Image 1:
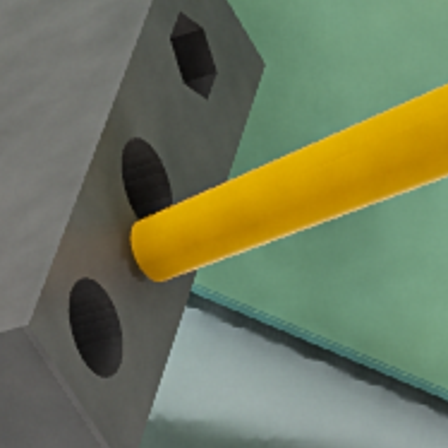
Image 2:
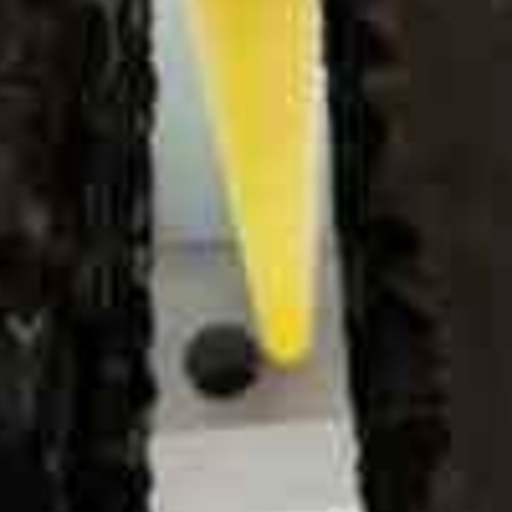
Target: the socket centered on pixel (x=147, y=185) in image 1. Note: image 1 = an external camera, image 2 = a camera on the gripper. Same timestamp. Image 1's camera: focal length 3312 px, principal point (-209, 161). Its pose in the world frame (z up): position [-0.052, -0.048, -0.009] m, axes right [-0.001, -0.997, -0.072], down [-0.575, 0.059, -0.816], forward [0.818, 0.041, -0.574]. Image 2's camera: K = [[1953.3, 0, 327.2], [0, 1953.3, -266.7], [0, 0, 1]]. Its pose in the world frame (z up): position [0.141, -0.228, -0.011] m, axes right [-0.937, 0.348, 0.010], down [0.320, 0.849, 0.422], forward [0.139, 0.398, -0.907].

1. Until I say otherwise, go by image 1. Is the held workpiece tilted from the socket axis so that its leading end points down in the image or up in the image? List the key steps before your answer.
Leading end at (150, 251)
20 mm back along its center line: (323, 181)
If it were straight, that would be at (335, 200)
The difference has a component of 21.3 px up in the image
At about 10.85 px/mm, that's 21.3 / 10.85 = 2.0 mm
Its rear end leans asin(2.0 / 20) = 6° that way, so its leading end points down in the image
Answer: down
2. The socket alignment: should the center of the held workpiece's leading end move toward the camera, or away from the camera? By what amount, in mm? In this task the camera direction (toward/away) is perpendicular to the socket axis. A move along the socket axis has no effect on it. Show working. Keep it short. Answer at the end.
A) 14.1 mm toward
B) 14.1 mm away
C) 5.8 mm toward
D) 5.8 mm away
Image 1: leading end at (150, 251), socket at (147, 185)
Image 2: leading end at (287, 335), socket at (222, 361)
Let g be the gap along the axis, d the offset away from image 1's camera, and s the offset downward in image 1
s ≈ 6.2 mm
In image 1 it looks -1.5 mm out along the axis: 0.89 g + 0.46 d = -1.5
In image 2 it looks 8.4 mm across the axis (right is positive): -0.79 d + 0.61 s = 8.4
Solving: g = 1.3 mm, d = -5.8 mm
Answer: D
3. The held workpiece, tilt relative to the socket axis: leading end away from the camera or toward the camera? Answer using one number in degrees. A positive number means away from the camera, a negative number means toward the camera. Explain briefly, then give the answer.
Leading end at (150, 251)
20 mm back along its center line: (323, 181)
If it were straight, that would be at (335, 200)
The difference has a component of 4.6 px toward the camera
At about 4.47 px/mm, that's 4.6 / 4.47 = 1.0 mm
Its rear end leans asin(1.0 / 20) = 3° that way, so its leading end points away from the camera
Answer: 3
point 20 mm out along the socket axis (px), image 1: (328, 132)
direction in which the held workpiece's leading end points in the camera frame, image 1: [-0.74, 0.34, 0.58]
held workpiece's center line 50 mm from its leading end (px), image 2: (275, 211)
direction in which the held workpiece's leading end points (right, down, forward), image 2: [0.01, 0.52, 0.85]
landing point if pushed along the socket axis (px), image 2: (287, 339)
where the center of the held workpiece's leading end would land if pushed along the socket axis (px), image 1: (138, 254)
